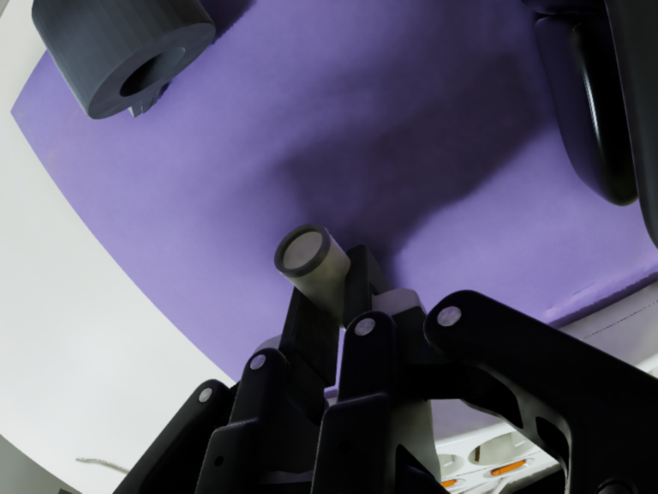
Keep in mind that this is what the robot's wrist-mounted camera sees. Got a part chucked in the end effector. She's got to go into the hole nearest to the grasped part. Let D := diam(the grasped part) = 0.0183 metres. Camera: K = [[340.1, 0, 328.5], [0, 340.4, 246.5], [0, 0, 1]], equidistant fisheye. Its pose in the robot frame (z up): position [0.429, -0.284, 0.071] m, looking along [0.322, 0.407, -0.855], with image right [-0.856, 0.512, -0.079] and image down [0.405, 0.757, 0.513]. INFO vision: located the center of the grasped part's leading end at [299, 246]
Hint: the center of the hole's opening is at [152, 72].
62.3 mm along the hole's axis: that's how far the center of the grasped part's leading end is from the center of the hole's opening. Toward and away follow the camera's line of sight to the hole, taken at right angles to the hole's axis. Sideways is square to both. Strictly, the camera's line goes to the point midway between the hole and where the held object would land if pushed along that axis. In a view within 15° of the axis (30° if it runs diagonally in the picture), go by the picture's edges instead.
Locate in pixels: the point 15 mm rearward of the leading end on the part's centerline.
[325, 275]
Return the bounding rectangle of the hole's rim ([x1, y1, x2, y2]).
[119, 47, 185, 96]
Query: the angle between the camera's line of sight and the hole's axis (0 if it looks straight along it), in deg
73
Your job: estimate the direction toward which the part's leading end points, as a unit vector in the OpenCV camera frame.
[-0.49, -0.59, -0.64]
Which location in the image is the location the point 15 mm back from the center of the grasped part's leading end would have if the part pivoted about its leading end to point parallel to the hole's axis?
[326, 284]
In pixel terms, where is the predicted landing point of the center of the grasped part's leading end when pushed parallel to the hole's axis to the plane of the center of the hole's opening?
[169, 60]
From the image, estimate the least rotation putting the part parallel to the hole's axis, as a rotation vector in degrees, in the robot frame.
[16, 0, 1]
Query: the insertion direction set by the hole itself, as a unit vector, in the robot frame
[0.00, -1.00, 0.00]
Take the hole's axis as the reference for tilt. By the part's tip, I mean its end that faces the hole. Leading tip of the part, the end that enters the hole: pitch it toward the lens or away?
Away
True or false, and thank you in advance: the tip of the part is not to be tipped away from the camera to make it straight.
False
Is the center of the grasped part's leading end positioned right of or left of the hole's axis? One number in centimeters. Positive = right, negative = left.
0.54
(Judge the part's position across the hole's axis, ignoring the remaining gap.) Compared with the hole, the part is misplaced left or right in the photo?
Right
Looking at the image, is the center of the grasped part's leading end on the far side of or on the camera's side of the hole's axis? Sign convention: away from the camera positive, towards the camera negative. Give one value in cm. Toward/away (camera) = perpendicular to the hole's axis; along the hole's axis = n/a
0.04
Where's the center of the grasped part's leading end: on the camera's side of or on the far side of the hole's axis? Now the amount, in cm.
0.04 cm to the far side
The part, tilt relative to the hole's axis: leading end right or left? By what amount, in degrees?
6° left
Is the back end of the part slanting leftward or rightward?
It slants rightward.
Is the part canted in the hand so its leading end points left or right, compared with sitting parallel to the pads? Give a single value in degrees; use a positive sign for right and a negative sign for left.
1
